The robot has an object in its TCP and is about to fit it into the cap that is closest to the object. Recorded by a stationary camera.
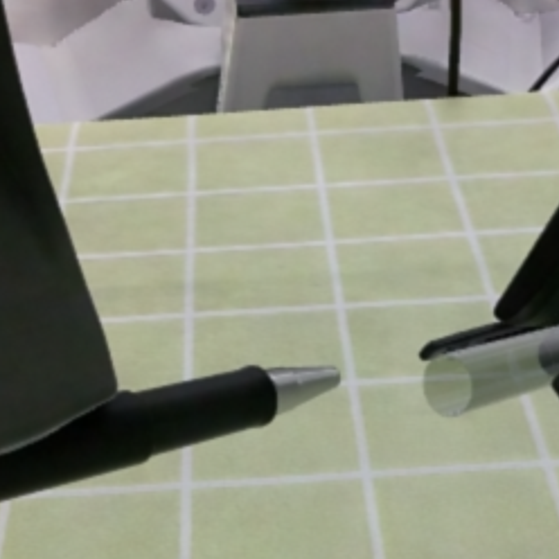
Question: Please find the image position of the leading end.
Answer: (333, 376)

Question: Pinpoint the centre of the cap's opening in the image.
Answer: (447, 386)

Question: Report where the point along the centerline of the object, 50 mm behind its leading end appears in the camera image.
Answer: (40, 449)

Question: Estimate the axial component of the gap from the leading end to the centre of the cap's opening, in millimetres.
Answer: 18.8 mm

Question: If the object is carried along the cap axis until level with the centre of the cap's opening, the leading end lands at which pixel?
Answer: (414, 356)

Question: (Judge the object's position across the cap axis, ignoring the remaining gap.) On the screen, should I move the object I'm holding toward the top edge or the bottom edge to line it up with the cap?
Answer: bottom

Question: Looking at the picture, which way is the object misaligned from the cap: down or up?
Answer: Up

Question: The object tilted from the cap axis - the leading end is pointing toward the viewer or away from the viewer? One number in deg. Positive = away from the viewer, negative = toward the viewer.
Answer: -1

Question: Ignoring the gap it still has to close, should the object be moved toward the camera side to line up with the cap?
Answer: Yes

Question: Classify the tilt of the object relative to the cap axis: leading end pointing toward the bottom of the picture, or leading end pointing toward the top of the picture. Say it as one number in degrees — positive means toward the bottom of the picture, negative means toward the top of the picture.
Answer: 0

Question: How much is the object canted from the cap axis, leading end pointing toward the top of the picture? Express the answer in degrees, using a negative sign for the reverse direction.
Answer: 0
